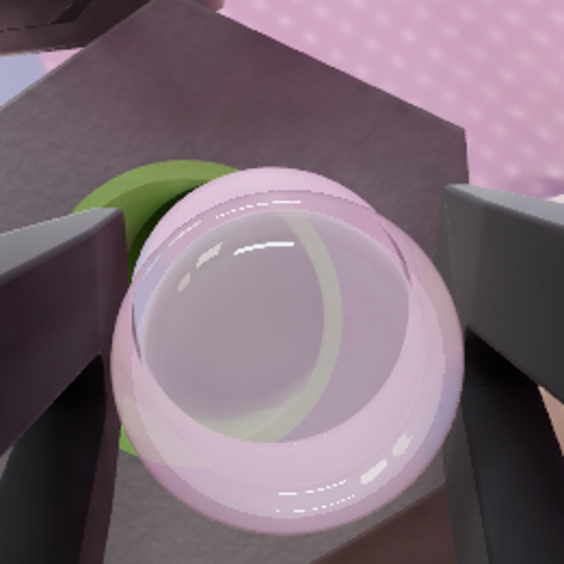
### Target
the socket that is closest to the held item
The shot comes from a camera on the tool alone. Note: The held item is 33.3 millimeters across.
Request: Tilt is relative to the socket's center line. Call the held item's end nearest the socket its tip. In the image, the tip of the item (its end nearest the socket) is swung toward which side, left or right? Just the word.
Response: left
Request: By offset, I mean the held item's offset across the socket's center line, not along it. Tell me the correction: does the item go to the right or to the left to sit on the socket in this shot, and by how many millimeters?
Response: To the left, 11.2 millimeters
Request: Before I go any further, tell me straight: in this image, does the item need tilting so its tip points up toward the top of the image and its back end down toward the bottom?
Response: Yes
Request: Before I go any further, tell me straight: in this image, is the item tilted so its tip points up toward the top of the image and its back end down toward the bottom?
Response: No
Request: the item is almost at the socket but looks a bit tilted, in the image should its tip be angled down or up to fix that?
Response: its tip should be angled up.
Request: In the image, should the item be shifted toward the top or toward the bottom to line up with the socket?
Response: Toward the bottom
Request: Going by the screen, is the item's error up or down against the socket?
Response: The error is up on the screen.
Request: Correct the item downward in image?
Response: Yes
